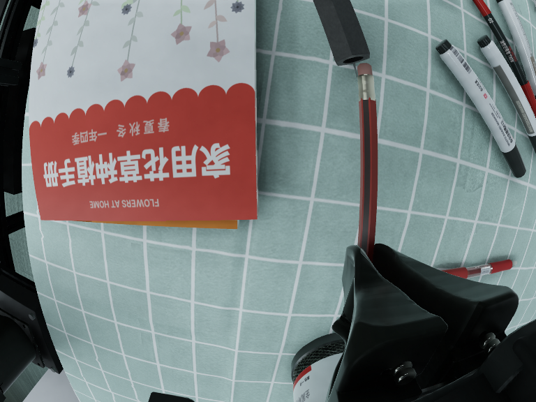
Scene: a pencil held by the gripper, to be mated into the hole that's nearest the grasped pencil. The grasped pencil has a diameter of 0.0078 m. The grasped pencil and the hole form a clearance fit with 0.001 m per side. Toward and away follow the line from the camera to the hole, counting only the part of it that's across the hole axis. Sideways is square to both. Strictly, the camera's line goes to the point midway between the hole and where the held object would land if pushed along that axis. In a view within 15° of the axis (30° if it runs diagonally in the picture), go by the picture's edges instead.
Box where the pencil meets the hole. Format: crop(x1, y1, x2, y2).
crop(310, 20, 410, 120)
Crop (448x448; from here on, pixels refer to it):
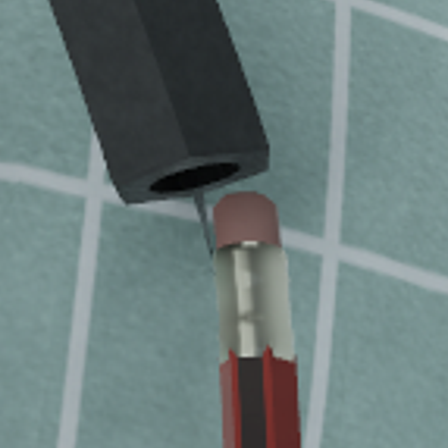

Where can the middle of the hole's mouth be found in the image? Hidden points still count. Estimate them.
(194, 178)

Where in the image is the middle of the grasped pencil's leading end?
(244, 201)

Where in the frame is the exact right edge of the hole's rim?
(241, 166)

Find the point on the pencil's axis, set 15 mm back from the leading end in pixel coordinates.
(255, 337)

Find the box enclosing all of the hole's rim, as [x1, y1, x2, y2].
[149, 162, 240, 193]

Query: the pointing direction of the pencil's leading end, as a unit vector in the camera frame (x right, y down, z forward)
[-0.01, -0.99, -0.12]

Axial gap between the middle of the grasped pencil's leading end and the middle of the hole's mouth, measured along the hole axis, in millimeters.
3.6 mm

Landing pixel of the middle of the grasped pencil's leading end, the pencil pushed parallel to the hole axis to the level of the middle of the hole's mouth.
(234, 169)

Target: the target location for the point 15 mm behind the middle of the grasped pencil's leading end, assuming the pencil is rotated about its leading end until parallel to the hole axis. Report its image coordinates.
(285, 339)

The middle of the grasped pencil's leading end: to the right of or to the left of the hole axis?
right

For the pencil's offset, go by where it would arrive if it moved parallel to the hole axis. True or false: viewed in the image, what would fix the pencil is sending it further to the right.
False

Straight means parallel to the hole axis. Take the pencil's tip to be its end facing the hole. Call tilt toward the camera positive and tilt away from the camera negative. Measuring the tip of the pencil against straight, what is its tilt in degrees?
-11.9°

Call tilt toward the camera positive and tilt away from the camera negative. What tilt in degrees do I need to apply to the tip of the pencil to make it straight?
+11.9°

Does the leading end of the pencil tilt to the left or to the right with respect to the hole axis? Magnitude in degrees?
11.2° right

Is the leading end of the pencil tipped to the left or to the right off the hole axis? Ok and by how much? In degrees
11.2° right
